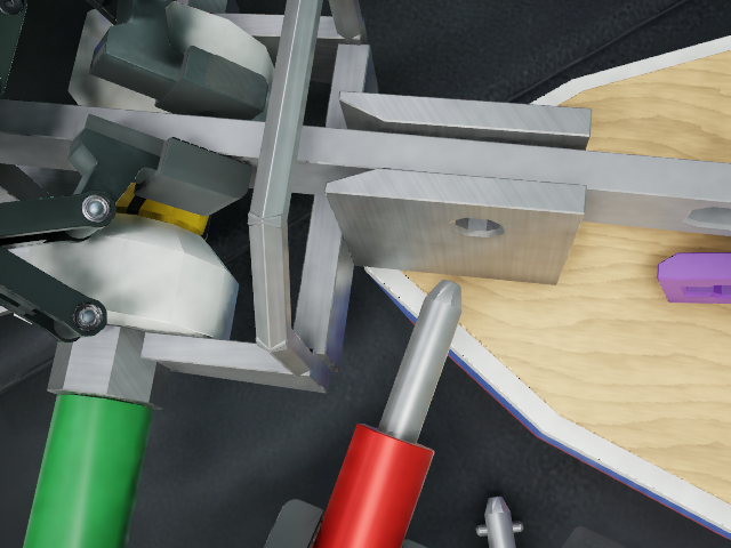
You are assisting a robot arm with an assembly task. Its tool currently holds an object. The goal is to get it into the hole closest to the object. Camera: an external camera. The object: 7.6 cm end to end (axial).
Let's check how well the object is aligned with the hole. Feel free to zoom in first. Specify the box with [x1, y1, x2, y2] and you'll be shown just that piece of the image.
[370, 210, 600, 440]
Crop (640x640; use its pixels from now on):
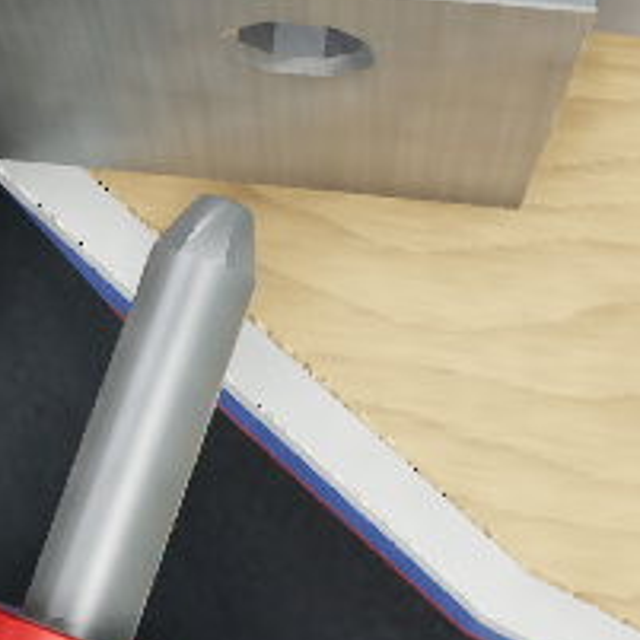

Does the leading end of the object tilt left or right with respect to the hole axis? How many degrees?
13° right

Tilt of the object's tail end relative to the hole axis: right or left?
left

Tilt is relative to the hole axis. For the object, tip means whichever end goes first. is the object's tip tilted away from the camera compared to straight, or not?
no

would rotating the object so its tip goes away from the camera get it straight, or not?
yes

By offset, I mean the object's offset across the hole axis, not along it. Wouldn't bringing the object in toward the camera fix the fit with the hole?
Yes

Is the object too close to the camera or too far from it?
Too far
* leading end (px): (227, 202)
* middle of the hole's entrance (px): (298, 48)
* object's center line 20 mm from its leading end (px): (136, 458)
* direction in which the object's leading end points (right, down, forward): [0.34, -0.93, 0.12]
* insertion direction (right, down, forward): [0.14, -0.96, 0.26]

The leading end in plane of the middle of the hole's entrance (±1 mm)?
no
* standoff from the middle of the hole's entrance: 11.4 mm
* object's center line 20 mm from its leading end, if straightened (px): (196, 470)
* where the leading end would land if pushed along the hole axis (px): (244, 57)
